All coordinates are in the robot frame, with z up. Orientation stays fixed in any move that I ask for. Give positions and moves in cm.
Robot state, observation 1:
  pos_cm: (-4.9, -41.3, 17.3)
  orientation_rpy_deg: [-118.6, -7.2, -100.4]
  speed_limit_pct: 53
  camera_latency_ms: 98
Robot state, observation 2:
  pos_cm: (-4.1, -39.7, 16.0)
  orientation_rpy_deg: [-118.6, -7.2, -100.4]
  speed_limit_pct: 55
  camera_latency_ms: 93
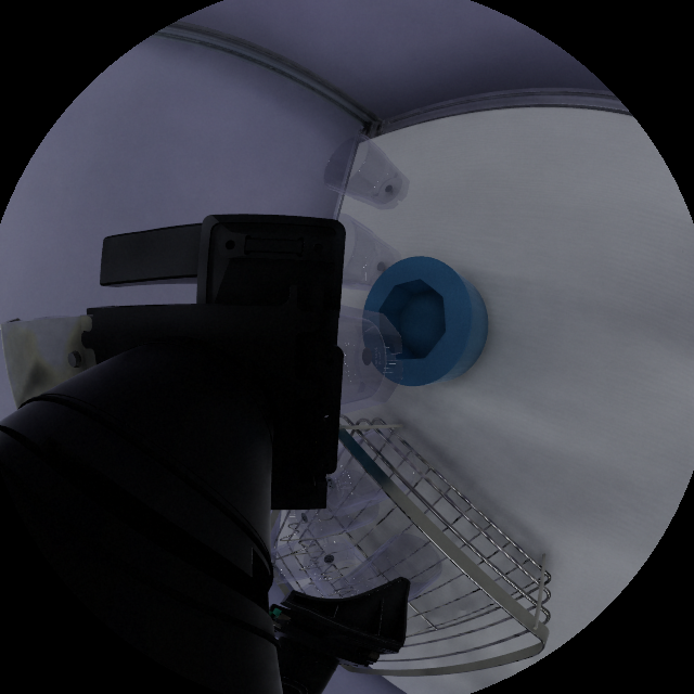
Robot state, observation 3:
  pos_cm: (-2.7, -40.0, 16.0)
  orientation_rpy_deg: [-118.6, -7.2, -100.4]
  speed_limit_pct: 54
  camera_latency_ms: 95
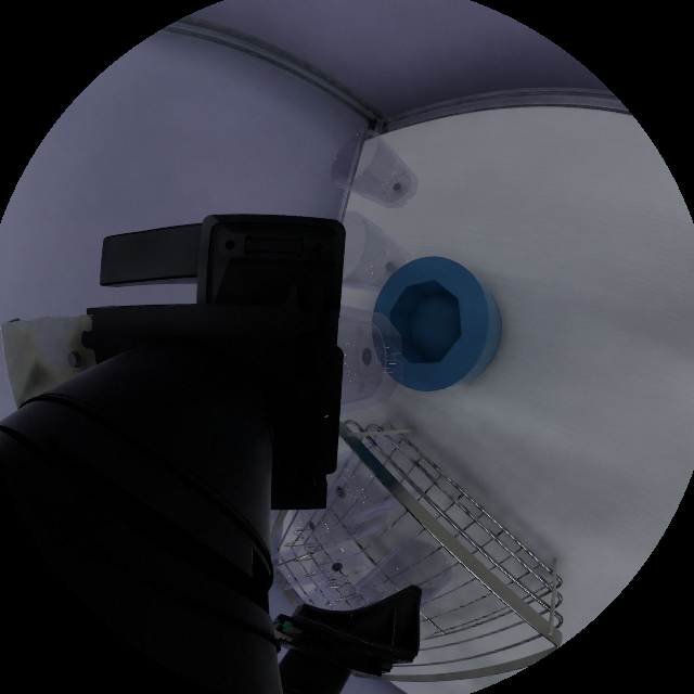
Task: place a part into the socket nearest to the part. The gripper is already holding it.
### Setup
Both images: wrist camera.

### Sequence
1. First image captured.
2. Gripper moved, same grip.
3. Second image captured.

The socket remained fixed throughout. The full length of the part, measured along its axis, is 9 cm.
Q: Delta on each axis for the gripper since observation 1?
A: (2.2, 1.3, -1.3)
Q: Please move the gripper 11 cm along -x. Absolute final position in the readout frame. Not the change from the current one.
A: (-13.7, -40.0, 16.0)
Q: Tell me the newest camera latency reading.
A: 95 ms
